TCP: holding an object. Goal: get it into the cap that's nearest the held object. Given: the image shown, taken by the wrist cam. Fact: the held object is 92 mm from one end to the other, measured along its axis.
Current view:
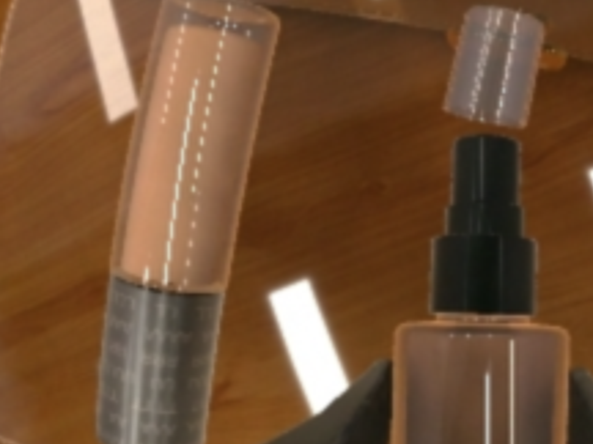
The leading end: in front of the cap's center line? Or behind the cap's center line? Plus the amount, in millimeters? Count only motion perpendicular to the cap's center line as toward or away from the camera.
Unclear from this view: somewhere between 13.0 mm in front and 7.0 mm behind. I'd look again from closer, or from another side.

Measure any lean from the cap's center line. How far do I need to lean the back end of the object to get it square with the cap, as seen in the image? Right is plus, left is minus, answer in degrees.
-10°

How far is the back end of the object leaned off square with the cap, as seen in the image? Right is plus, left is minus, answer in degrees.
10°

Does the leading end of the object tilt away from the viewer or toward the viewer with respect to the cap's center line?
away

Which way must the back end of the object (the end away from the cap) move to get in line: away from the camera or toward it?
Away from the camera

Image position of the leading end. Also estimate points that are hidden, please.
[486, 142]

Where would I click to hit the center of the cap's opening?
[484, 117]

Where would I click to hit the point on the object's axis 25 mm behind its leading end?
[484, 256]

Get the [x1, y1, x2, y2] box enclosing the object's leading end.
[452, 132, 520, 150]

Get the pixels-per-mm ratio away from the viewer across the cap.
0.6

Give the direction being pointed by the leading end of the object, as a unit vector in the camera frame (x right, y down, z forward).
[0.03, -0.99, 0.11]

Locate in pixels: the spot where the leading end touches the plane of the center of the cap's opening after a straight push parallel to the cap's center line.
[492, 114]
